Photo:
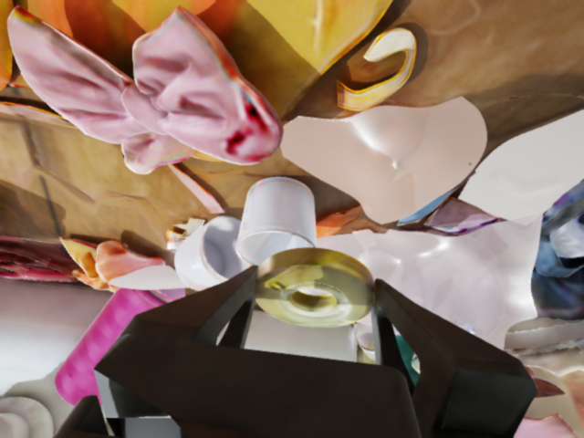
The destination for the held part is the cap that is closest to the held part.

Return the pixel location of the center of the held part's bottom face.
x=314, y=283

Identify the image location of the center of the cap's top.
x=276, y=253

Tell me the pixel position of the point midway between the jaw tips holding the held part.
x=314, y=283

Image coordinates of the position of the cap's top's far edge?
x=277, y=271

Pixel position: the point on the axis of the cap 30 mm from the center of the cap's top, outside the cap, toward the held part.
x=272, y=307

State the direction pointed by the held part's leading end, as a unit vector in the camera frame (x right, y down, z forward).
[0.11, -0.73, 0.68]

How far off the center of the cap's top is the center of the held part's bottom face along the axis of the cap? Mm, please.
17.7 mm

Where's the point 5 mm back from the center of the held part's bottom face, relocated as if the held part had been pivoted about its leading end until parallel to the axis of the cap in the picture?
x=314, y=292

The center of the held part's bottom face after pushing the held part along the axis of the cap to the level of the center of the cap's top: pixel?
x=314, y=252

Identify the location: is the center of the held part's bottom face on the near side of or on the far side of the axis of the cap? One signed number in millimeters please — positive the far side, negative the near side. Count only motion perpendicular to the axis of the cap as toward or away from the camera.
-2.8

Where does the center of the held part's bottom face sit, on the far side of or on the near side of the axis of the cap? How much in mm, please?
Near side, 2.8 mm

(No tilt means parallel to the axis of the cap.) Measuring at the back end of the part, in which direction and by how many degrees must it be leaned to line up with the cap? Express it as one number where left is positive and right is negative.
-4°

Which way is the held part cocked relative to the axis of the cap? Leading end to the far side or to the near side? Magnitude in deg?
Far side, 8°
